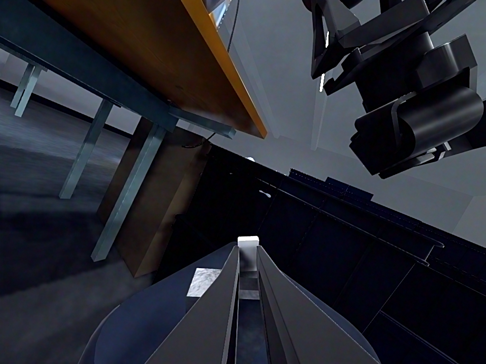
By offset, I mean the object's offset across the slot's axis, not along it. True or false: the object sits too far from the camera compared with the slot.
True
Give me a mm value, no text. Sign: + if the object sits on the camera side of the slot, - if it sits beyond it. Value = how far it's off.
-9.6
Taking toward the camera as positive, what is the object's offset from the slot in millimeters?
-9.6 mm
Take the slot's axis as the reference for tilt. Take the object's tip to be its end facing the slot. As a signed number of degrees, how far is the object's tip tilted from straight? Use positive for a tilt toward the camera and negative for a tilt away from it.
-6°
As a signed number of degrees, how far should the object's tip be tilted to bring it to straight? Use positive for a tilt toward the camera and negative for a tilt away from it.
+6°
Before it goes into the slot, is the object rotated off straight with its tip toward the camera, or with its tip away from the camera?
It's rotated with its tip away from the camera.
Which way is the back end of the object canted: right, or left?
It's canted left.
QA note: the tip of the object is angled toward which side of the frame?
Right
